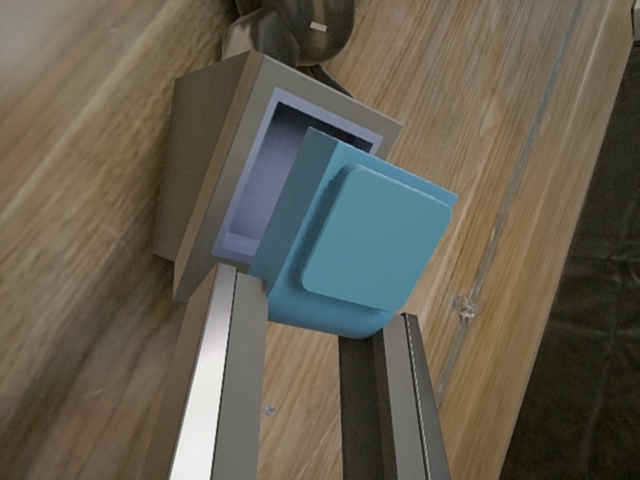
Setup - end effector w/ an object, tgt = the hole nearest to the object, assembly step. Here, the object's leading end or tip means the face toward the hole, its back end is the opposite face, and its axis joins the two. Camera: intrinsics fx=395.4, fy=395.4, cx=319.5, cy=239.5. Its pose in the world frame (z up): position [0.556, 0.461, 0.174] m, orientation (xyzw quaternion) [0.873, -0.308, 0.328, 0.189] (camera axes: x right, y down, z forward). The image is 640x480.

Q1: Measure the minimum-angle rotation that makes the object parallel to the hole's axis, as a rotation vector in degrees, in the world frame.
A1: [2, -4, 1]

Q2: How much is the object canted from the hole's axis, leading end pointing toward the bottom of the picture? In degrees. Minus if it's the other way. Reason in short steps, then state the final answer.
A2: Leading end at (324, 238)
20 mm back along its center line: (355, 274)
If it were straight, that would be at (351, 280)
The difference has a component of 5.2 px toward the top of the picture
At about 3.91 px/mm, that's 5.2 / 3.91 = 1.3 mm
Its back end leans asin(1.3 / 20) = 4° that way, so its leading end points toward the bottom of the picture
Answer: 4

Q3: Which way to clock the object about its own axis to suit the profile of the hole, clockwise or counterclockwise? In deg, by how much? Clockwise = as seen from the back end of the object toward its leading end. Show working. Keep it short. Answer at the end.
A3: Across its leading end, its midline runs from (289, 315) to (365, 152)
Matched to the hole, that would run from (290, 315) to (363, 151)
So it's rolled about 1° clockwise
Answer: Counterclockwise, 1°

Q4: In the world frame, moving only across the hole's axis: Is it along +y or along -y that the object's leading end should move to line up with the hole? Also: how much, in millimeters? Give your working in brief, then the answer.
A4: Move right ≈ -0.1 mm, along [0.77, -0.43, 0.47]
Move toward the bottom of the picture ≈ 0.3 mm, along [-0.37, -0.90, -0.22]
y: -0.1 × -0.43 + 0.3 × -0.9 = -0.2 mm
Answer: -y, 0.2 mm

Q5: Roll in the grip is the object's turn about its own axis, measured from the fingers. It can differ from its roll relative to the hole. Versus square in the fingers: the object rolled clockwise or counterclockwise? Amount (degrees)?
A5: Counterclockwise, 1°

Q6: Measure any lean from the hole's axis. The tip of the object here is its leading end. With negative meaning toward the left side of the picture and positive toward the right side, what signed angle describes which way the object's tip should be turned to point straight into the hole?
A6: +2°

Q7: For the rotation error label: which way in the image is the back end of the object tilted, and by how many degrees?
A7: Right, 2°

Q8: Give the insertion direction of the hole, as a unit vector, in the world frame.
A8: [0.52, 0.00, -0.85]

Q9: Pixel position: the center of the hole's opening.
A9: (296, 196)

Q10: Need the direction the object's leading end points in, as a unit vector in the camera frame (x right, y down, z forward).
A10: [-0.32, -0.39, 0.87]

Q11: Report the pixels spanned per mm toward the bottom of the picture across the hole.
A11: 2.9

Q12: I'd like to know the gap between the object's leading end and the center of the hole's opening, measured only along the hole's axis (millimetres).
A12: 31.2 mm

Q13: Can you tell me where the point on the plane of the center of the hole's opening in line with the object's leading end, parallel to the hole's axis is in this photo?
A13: (296, 195)

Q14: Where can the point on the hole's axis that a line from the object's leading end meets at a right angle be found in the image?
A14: (324, 239)

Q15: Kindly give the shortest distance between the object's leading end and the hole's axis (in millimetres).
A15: 0.4 mm
